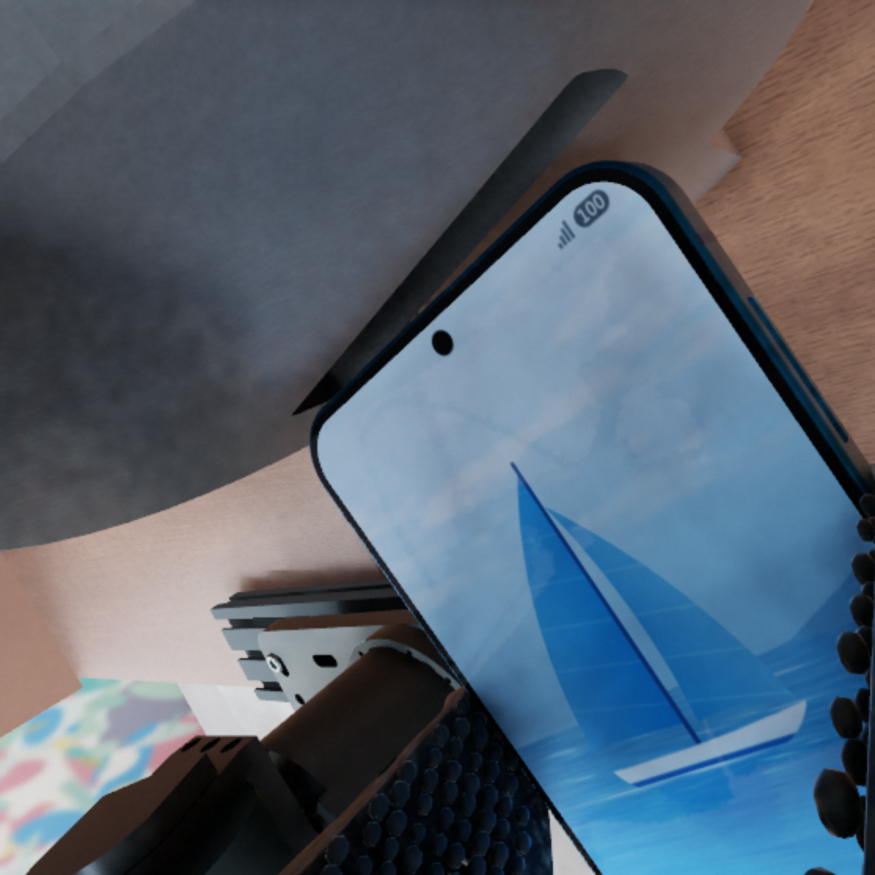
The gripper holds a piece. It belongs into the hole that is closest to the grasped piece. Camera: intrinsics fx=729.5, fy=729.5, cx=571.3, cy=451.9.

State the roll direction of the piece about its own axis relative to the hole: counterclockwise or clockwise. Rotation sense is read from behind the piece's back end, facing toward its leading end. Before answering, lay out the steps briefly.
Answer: Across its leading end, its midline runs from (322, 407) to (600, 151)
Matched to the hole, that would run from (342, 399) to (582, 151)
So it's rolled about 8° clockwise
Answer: clockwise
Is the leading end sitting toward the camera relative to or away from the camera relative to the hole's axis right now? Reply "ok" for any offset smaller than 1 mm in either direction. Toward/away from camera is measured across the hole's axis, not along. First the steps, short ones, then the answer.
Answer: Leading end at (439, 299), hole at (428, 277)
Gap along the axis ≈ 4.2 mm
Pushed straight in, it lands at (423, 275)
Its miss has a component of 4.5 px toward the camera
Scale that way ≈ 1.98 px/mm
Offset = 4.5 / 1.98 = 2.3 mm
Answer: toward
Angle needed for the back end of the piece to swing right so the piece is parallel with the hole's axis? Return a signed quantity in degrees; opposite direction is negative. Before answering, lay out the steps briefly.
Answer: Leading end at (439, 299)
50 mm back along its center line: (629, 582)
If it were straight, that would be at (635, 578)
The difference has a component of 7.9 px left
At about 6.78 px/mm, that's 7.9 / 6.78 = 1.2 mm
Its back end leans asin(1.2 / 50) = 1° that way, so its leading end points right
Answer: 1
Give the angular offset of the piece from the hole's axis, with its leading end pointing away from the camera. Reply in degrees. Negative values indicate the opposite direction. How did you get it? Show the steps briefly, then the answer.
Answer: If it were straight, the piece would be seen about 76° from end-on
It's seen about 76° from end-on
Its back end leans 76 - 76 = 0°
Answer: 0
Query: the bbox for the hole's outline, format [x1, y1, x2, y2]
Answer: [288, 67, 635, 417]
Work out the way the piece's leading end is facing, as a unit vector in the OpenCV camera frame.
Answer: [-0.56, -0.83, -0.03]
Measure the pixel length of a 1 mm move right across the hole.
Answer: 6.7
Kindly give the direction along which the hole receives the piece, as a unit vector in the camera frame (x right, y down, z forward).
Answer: [-0.57, -0.82, -0.02]
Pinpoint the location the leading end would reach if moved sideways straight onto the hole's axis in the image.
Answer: (444, 300)
